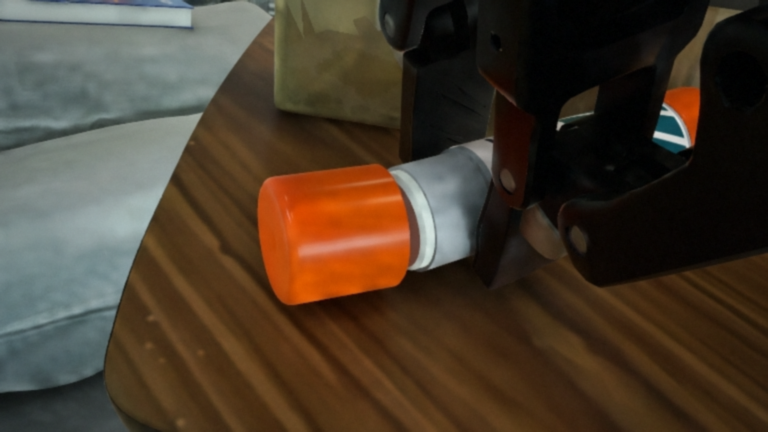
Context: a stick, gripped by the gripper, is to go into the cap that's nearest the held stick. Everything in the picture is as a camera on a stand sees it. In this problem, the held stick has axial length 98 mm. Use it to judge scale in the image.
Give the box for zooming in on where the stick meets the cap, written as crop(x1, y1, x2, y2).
crop(300, 130, 490, 320)
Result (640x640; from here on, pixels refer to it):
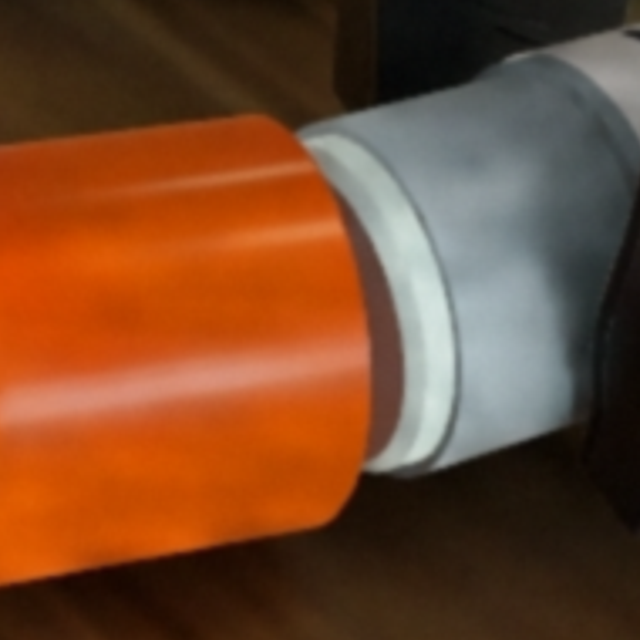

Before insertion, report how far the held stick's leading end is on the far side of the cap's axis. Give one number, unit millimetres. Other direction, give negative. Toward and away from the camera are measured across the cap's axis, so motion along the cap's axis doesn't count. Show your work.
Leading end at x=317, y=314, cap at x=281, y=320
Gap along the axis ≈ 2.6 mm
Pushed straight in, it lands at x=281, y=319
Its miss has a component of 0.9 px to the near side
Scale that way ≈ 5.8 px/mm
Offset = 0.9 / 5.8 = 0.2 mm
=> -0.2

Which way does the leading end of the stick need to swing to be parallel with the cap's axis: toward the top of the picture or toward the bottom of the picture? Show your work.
Leading end at x=317, y=314
20 mm back along its center line: x=562, y=239
If it were straight, that would be at x=579, y=271
The difference has a component of 34.5 px toward the top of the picture
At about 14.41 px/mm, that's 34.5 / 14.41 = 2.4 mm
Its back end leans asin(2.4 / 20) = 7° that way, so its leading end points toward the bottom of the picture
=> up

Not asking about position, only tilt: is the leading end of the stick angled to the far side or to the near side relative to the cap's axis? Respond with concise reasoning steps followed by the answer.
Leading end at x=317, y=314
20 mm back along its center line: x=562, y=239
If it were straight, that would be at x=579, y=271
The difference has a component of 9.4 px to the far side
At about 7.1 px/mm, that's 9.4 / 7.1 = 1.3 mm
Its back end leans asin(1.3 / 20) = 4° that way, so its leading end points to the near side
=> near side
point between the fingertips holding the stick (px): x=598, y=268
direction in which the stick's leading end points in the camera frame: [-0.86, 0.25, -0.44]
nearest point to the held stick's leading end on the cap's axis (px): x=316, y=314
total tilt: 8°
